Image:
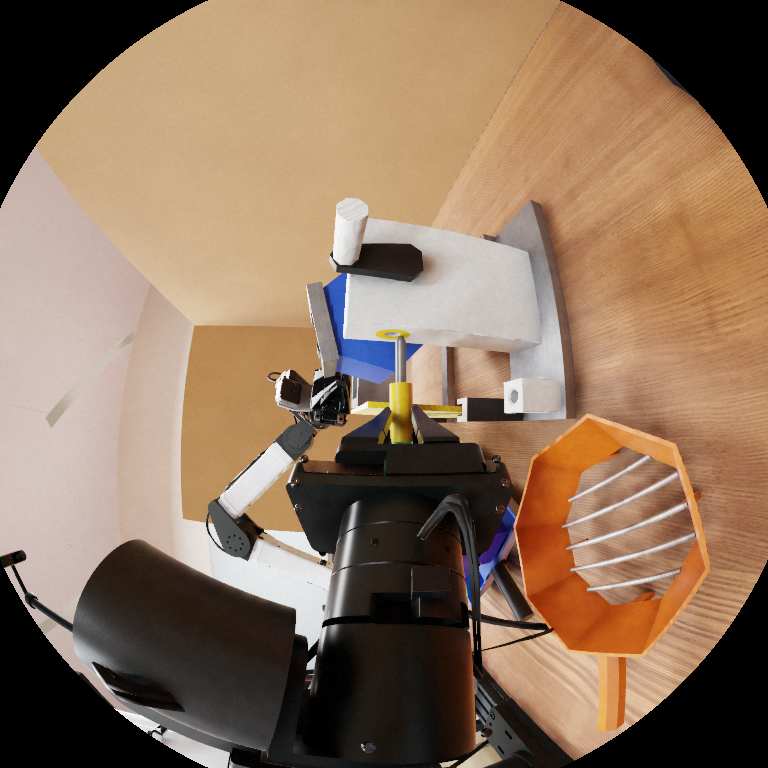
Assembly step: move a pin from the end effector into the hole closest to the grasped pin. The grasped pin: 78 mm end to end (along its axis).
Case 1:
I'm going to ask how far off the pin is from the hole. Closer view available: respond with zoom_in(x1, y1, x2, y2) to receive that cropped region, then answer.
zoom_in(360, 320, 460, 420)
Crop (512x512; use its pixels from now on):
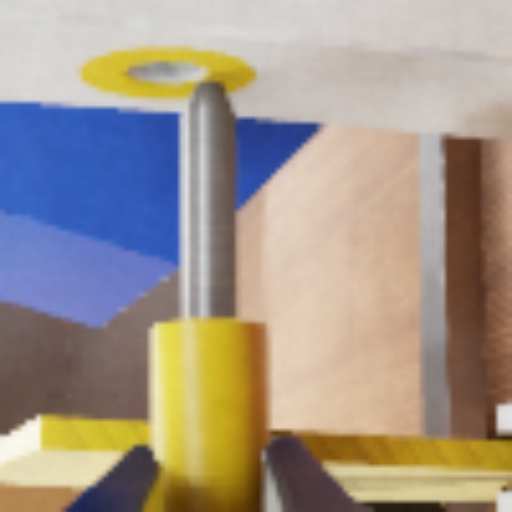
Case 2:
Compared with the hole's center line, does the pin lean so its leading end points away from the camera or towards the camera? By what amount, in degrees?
away, 1°
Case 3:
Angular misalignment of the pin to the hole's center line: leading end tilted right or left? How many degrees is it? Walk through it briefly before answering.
Leading end at (208, 83)
50 mm back along its center line: (210, 424)
If it were straight, that would be at (206, 424)
The difference has a component of 4.1 px right
At about 7.08 px/mm, that's 4.1 / 7.08 = 0.6 mm
Its rear end leans asin(0.6 / 50) = 1° that way, so its leading end points left
Final answer: left, 1°
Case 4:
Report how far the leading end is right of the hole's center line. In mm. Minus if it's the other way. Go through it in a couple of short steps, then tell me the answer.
Leading end at (208, 83), hole at (166, 74)
Gap along the axis ≈ 0.8 mm
Pushed straight in, it lands at (208, 78)
Its miss has a component of 41.9 px right
Scale that way ≈ 6.81 px/mm
Offset = 41.9 / 6.81 = 6.2 mm
Final answer: 6.2
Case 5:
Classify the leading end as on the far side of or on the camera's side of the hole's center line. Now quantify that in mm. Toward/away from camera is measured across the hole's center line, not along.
Can't tell exactly from this view: probably between 0.0 mm and 11.0 mm to the far side. A closer look or another angle would help.
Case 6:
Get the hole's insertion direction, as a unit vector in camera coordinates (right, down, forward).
[0.02, -0.99, 0.14]
